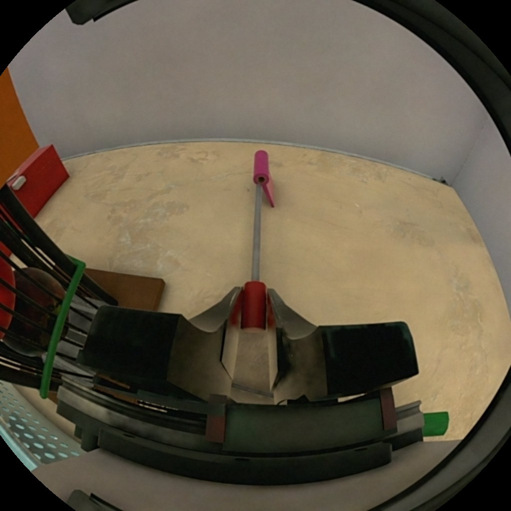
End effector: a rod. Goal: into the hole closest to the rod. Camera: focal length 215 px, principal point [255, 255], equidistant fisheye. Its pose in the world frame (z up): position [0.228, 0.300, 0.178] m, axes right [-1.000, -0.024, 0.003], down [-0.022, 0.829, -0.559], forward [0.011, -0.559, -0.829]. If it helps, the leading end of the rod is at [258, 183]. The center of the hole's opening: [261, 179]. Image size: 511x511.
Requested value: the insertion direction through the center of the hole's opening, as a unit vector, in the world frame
[0.00, -1.00, 0.00]

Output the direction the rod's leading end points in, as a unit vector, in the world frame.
[-0.01, -1.00, 0.01]

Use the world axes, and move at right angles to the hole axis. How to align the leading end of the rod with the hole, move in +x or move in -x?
-x

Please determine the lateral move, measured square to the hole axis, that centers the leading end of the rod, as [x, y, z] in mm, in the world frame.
[-2.3, 0.0, 4.0]

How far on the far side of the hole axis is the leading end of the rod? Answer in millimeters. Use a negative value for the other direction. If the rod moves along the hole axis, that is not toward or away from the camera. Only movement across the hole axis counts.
4.0

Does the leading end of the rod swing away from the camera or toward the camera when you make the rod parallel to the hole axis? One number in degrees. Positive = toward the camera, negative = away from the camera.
0

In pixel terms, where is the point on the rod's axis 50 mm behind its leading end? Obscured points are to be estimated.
[257, 216]

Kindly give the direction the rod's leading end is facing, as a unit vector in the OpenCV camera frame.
[0.03, -0.83, 0.55]

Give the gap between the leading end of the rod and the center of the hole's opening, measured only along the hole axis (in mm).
1.4 mm

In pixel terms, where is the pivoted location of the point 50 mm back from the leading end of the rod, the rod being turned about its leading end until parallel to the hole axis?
[258, 216]
